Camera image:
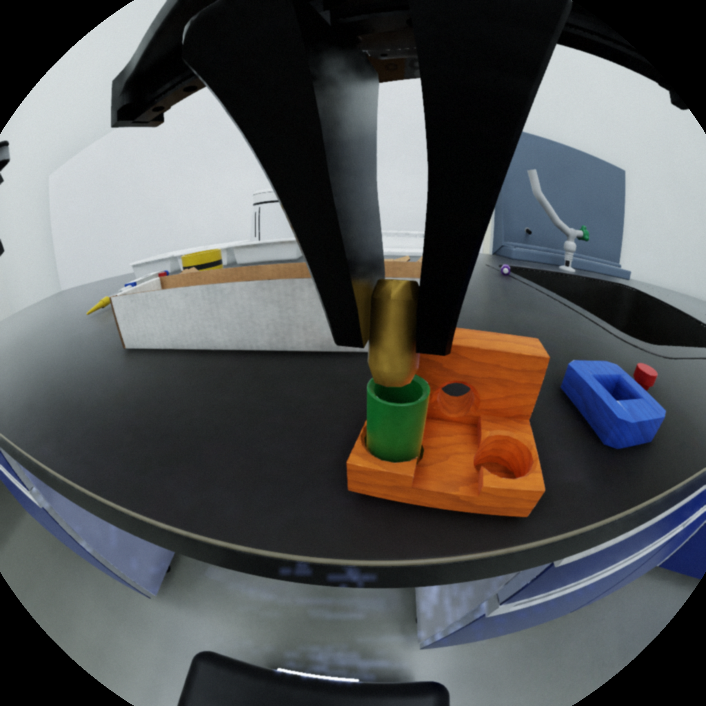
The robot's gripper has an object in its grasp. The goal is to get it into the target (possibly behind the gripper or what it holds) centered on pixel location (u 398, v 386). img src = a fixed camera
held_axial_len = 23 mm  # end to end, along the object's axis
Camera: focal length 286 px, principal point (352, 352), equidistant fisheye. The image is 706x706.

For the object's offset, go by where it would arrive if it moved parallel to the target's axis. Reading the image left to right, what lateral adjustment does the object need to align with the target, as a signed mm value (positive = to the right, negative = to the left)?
+2 mm

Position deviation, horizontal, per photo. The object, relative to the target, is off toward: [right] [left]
Left

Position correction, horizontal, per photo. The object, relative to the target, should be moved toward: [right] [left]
Right

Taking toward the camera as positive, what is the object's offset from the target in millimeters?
12 mm

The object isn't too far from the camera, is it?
No, it isn't.

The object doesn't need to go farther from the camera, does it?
Yes, it does.

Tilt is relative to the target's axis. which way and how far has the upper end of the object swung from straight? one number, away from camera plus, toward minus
+13°
